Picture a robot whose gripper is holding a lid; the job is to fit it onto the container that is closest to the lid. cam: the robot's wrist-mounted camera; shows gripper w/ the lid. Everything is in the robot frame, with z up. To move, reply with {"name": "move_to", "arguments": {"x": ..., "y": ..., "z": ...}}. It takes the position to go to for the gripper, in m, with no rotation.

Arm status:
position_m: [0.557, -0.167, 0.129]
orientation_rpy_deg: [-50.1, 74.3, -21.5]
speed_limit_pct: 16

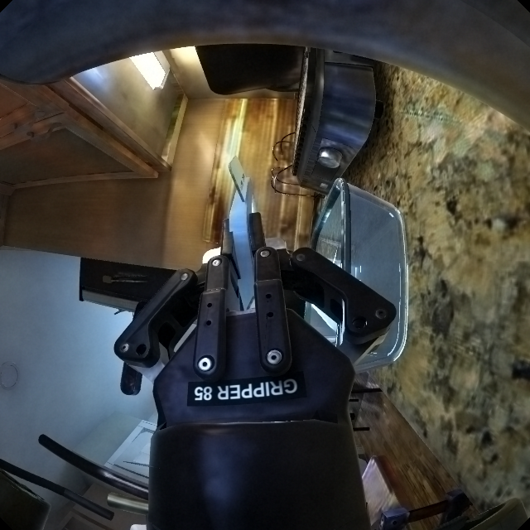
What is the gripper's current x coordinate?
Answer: 0.557
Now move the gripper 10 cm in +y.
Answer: {"name": "move_to", "arguments": {"x": 0.557, "y": -0.067, "z": 0.129}}
